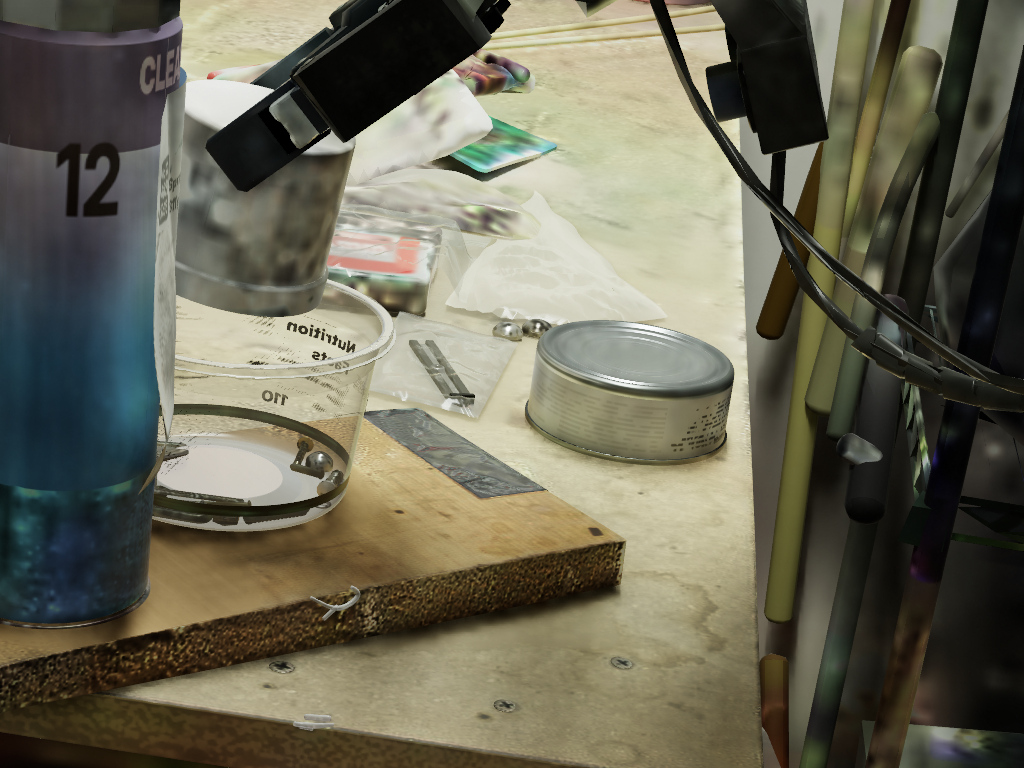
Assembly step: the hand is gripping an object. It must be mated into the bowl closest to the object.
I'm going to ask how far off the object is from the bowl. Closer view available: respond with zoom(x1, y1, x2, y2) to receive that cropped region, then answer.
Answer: zoom(0, 0, 590, 590)
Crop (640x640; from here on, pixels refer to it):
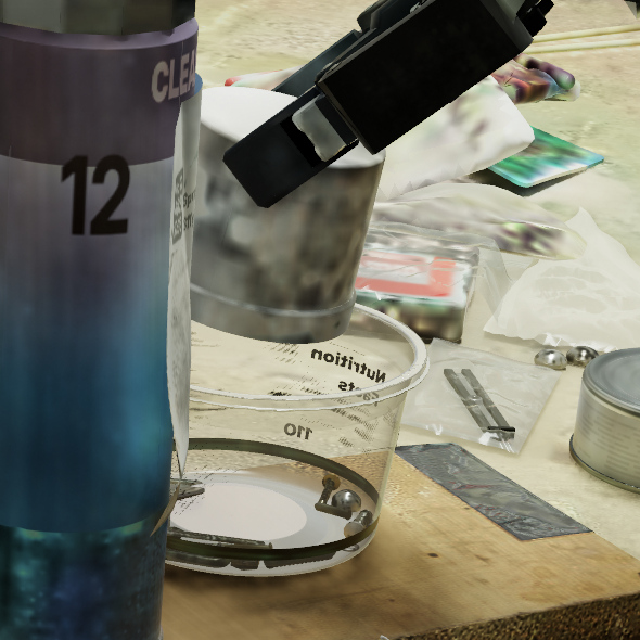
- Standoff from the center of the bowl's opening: 17.5 mm
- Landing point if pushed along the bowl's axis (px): (237, 346)
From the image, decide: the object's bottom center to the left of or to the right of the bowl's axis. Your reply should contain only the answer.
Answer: Left
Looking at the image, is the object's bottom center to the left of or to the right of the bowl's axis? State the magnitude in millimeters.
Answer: Left, 4.1 mm
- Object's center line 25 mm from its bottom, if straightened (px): (250, 220)
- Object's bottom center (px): (242, 294)
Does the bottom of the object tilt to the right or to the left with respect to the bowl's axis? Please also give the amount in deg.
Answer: Left, 9°
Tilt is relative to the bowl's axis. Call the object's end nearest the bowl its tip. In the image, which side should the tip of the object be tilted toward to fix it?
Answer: Right
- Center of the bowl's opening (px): (251, 337)
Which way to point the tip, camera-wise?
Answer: Toward the camera.
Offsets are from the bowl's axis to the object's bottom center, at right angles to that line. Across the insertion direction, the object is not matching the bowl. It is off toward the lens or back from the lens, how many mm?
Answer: Toward the lens, 10.2 mm.
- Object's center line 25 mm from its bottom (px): (262, 224)
